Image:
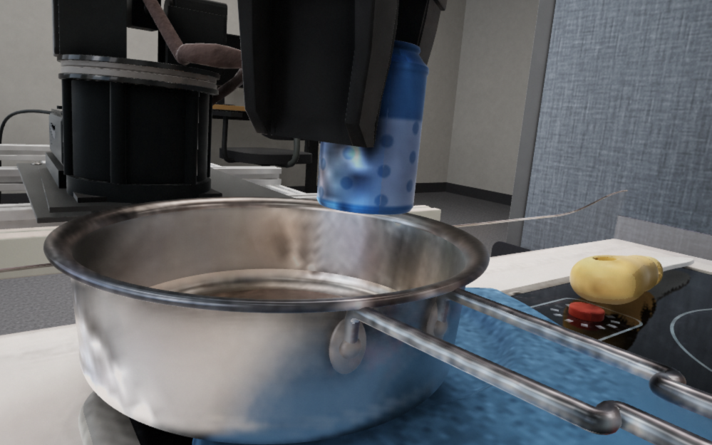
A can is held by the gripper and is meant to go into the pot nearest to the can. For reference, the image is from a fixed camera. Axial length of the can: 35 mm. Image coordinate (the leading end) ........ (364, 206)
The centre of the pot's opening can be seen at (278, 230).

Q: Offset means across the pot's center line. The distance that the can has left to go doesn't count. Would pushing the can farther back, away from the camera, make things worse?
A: No
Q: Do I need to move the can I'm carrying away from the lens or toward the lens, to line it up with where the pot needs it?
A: I need to move it away from the lens.
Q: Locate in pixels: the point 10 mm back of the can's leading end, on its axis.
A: (368, 161)
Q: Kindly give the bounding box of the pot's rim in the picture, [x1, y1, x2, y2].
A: [66, 198, 470, 297]
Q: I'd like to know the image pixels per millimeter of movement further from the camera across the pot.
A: 1.0
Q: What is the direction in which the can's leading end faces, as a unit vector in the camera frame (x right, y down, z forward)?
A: [-0.08, 0.98, 0.20]
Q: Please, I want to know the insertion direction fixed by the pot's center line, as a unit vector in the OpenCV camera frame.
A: [-0.07, 0.98, 0.21]
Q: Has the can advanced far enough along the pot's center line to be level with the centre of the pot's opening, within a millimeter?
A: No
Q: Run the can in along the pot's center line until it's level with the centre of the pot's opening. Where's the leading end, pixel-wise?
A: (361, 243)
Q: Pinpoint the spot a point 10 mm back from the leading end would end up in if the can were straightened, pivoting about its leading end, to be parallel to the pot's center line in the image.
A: (367, 161)
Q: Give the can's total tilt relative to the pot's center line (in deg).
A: 1
